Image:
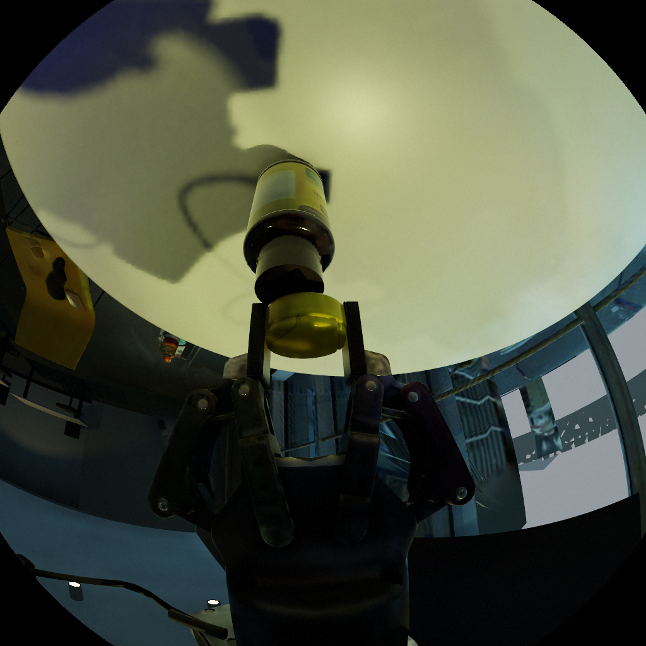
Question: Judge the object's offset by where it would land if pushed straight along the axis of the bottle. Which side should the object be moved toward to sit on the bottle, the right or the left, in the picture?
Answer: left
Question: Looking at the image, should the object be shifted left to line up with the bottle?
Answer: Yes
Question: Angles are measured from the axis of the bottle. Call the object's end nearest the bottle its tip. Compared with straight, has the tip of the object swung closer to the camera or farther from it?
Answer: closer
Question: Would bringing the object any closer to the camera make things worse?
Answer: No
